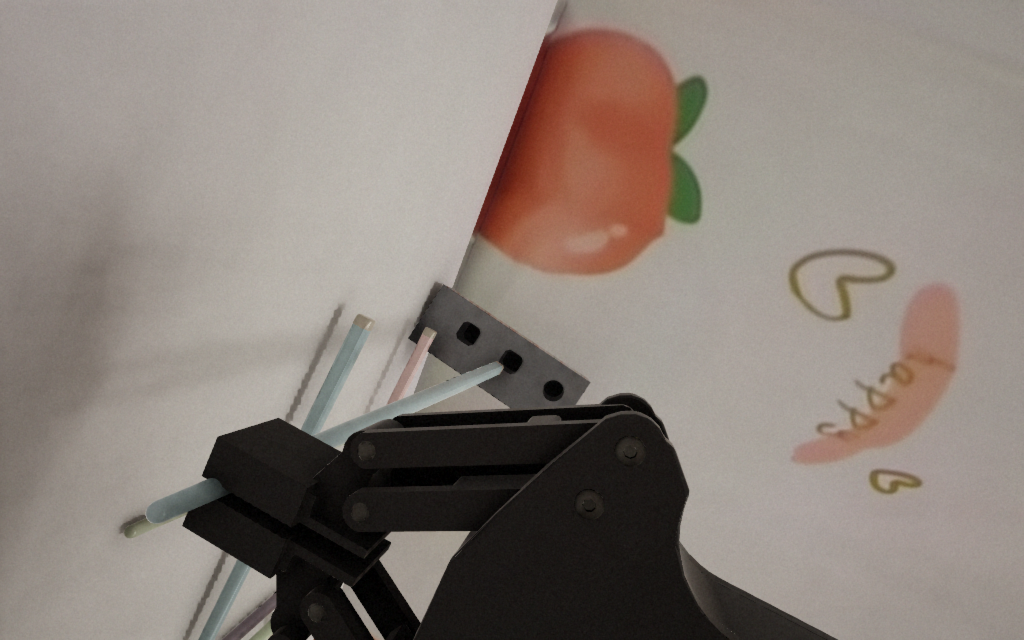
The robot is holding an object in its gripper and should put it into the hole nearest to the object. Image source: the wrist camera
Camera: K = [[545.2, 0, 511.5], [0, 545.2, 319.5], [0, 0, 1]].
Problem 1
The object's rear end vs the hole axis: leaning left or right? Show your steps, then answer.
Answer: Leading end at [497, 367]
50 mm back along its center line: [475, 377]
If it were straight, that would be at [486, 373]
The difference has a component of 10.8 px left
At about 1.98 px/mm, that's 10.8 / 1.98 = 5.5 mm
Its rear end leans asin(5.5 / 50) = 6° that way, so its leading end points right
Answer: left

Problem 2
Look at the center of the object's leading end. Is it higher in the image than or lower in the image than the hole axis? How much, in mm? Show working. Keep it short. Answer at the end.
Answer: Leading end at [497, 367], hole at [510, 362]
Gap along the axis ≈ 6.7 mm
Pushed straight in, it lands at [498, 367]
Its miss has a component of 5.2 px down in the image
Scale that way ≈ 1.66 px/mm
Offset = 5.2 / 1.66 = 3.1 mm
Answer: 3.1 mm lower

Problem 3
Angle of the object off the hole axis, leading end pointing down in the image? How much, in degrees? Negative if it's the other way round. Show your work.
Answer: Leading end at [497, 367]
50 mm back along its center line: [475, 377]
If it were straight, that would be at [486, 373]
The difference has a component of 4.1 px down in the image
At about 2.0 px/mm, that's 4.1 / 2.0 = 2.0 mm
Its rear end leans asin(2.0 / 50) = 2° that way, so its leading end points up in the image
Answer: -2

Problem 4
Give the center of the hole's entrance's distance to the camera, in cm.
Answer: 33.0 cm

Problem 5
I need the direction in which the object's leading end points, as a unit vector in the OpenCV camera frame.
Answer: [0.19, -0.01, 0.98]

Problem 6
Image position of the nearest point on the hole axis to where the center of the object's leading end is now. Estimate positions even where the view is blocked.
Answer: [509, 362]
